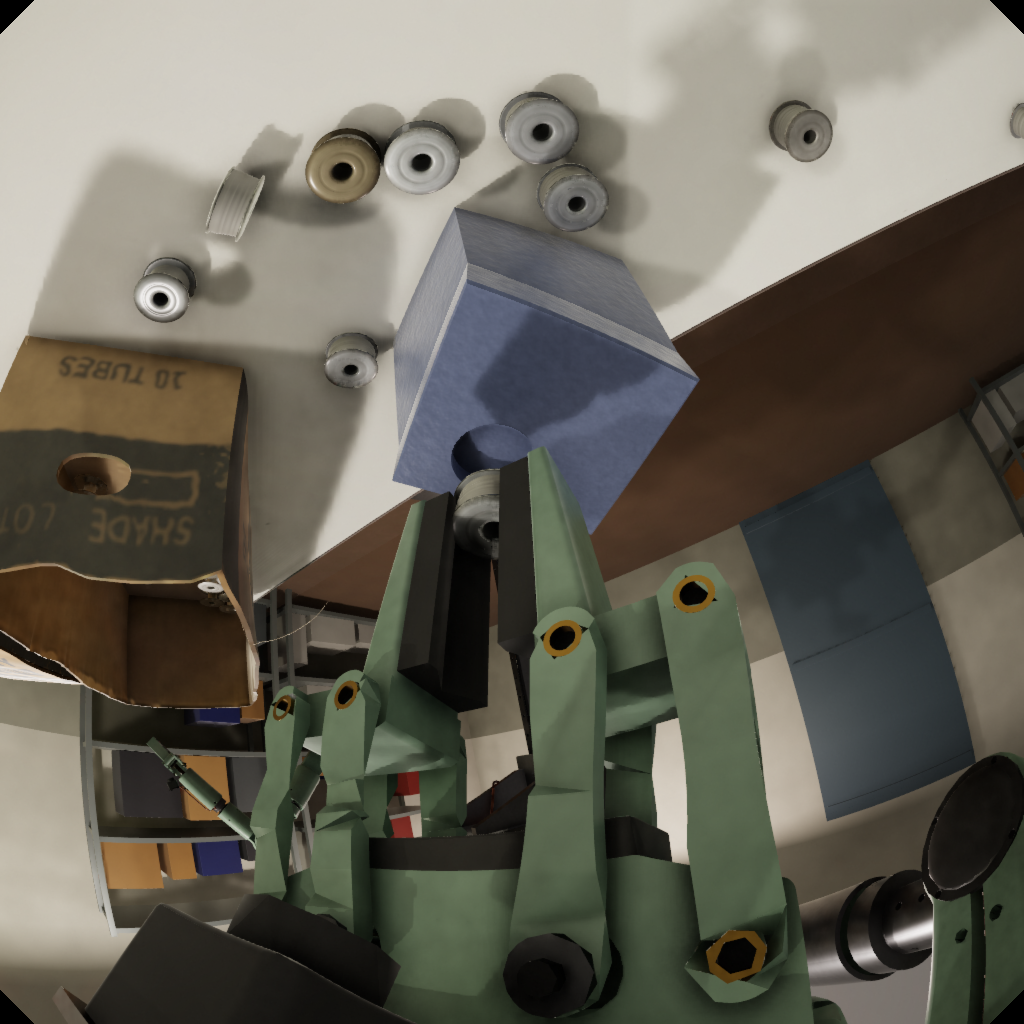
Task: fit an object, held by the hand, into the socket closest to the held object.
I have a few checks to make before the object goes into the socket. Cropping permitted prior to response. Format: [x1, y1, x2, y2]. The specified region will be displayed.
[410, 370, 600, 560]
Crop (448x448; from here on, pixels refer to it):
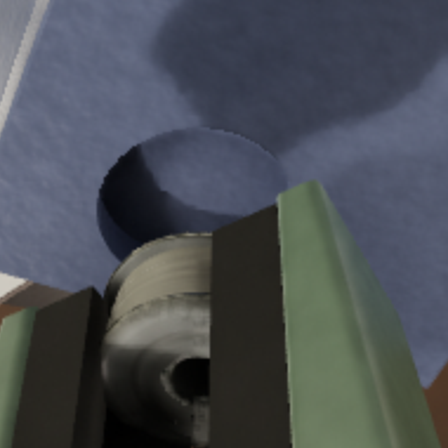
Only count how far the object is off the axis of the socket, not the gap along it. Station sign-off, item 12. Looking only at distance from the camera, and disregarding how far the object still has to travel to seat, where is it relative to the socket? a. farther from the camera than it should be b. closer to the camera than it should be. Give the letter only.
b
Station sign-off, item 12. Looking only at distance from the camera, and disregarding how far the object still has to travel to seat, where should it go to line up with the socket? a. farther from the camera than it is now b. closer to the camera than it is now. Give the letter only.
a
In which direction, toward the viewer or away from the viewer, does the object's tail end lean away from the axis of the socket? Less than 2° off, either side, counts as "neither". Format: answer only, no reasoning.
neither
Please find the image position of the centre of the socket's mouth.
(195, 211)
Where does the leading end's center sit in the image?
(201, 306)
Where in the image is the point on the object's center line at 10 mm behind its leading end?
(199, 368)
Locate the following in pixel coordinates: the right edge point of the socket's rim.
(294, 205)
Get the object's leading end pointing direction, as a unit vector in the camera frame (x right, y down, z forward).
[0.00, -0.67, 0.75]
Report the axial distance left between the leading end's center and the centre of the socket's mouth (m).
0.020
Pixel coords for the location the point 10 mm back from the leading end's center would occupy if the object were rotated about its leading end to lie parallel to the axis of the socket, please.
(205, 368)
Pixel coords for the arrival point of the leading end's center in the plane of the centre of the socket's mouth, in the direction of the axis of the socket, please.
(194, 200)
